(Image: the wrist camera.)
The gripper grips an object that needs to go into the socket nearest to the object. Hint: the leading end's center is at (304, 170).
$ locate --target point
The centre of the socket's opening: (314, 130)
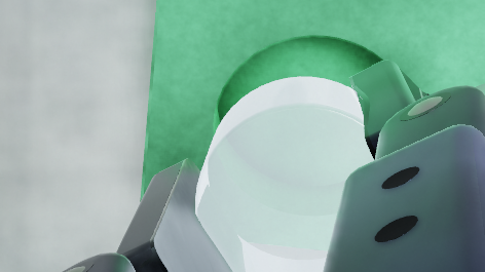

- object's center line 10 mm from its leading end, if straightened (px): (305, 203)
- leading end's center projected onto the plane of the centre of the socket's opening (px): (302, 129)
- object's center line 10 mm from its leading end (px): (304, 191)
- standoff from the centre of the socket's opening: 14.6 mm
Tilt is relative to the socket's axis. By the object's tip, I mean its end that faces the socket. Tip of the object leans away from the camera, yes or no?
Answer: Yes
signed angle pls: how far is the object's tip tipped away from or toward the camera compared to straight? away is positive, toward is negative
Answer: +11°
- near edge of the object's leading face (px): (299, 76)
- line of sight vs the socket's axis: 26 degrees
